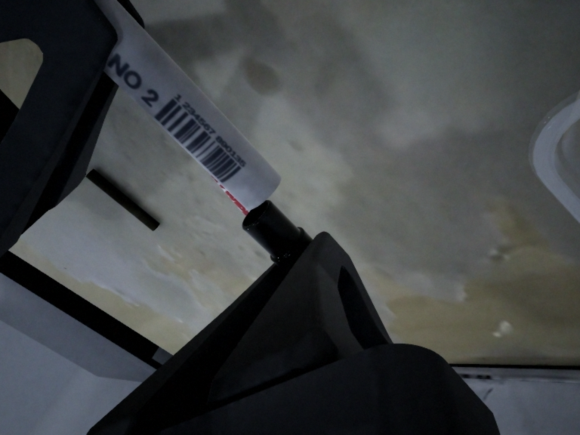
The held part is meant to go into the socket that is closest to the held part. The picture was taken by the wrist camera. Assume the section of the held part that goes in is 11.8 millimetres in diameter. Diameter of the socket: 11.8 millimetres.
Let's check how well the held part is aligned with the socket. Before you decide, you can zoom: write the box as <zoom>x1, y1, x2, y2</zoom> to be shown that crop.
<zoom>190, 160, 300, 270</zoom>
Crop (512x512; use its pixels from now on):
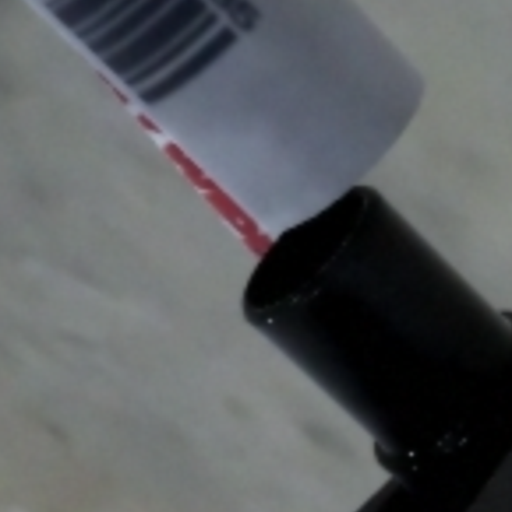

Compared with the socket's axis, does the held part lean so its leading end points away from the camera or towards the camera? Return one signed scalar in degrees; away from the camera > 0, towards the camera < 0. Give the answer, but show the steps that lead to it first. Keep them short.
Leading end at (304, 247)
10 mm back along its center line: (408, 348)
If it were straight, that would be at (408, 348)
The difference has a component of 0.6 px away from the camera
At about 5.95 px/mm, that's 0.6 / 5.95 = 0.1 mm
Its rear end leans asin(0.1 / 10) = 1° that way, so its leading end points towards the camera
Final answer: -1

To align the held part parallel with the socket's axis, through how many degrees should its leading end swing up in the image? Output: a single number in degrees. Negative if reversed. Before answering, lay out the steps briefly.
Leading end at (304, 247)
10 mm back along its center line: (408, 348)
If it were straight, that would be at (408, 348)
The difference has a component of 0.3 px up in the image
At about 15.26 px/mm, that's 0.3 / 15.26 = 0.0 mm
Its rear end leans asin(0.0 / 10) = 0° that way
Final answer: 0

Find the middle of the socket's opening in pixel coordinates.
(343, 149)

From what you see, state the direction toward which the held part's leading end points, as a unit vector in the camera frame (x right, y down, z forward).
[-0.65, -0.66, -0.39]

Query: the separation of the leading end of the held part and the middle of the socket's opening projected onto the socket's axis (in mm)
2.9 mm

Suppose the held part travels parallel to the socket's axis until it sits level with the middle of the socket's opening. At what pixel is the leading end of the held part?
(273, 217)
